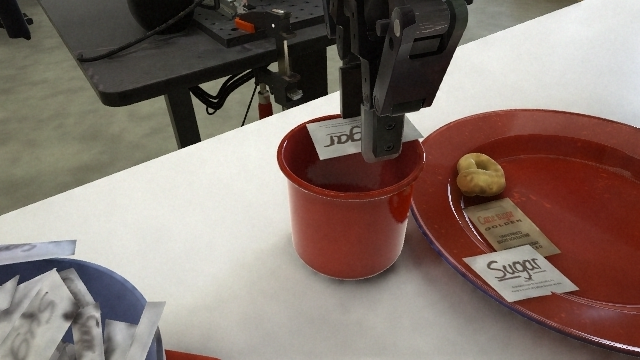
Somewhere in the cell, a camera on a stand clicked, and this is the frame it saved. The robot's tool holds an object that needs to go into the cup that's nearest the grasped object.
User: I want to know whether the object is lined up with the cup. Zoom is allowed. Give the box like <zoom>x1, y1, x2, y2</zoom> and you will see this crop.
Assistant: <zoom>230, 0, 540, 310</zoom>
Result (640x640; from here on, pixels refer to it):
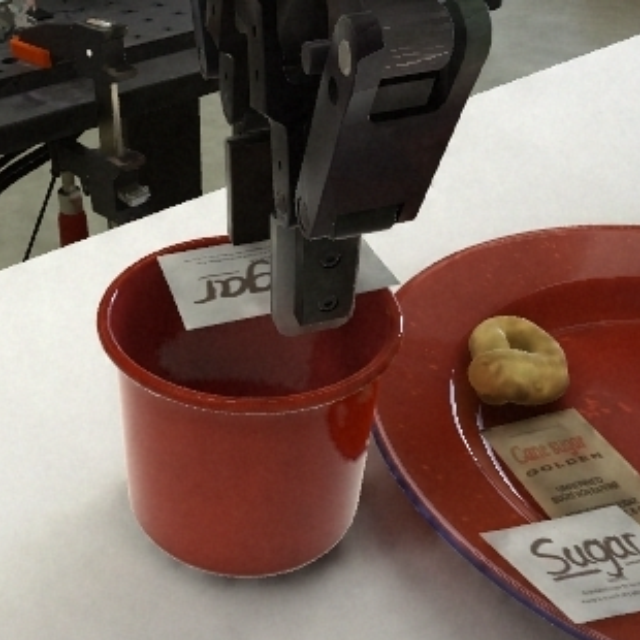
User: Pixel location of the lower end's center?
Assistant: [265, 275]
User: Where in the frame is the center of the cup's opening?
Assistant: [249, 307]
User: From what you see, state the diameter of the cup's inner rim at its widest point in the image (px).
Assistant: 283
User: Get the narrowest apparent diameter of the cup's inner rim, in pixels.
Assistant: 158
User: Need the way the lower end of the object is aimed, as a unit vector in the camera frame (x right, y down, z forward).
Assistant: [0.09, 0.78, 0.62]
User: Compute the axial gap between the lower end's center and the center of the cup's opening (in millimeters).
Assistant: 13
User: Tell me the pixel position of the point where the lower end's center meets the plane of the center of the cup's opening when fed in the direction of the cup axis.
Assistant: [264, 311]
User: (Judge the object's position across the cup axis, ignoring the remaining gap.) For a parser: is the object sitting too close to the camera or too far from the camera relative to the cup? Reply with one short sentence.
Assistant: It is too close to the camera.
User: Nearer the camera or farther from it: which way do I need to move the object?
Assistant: Farther from it.
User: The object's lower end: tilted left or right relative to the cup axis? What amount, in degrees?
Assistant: 4 degrees right
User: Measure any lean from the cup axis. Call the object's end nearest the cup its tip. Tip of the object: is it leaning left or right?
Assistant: Right.
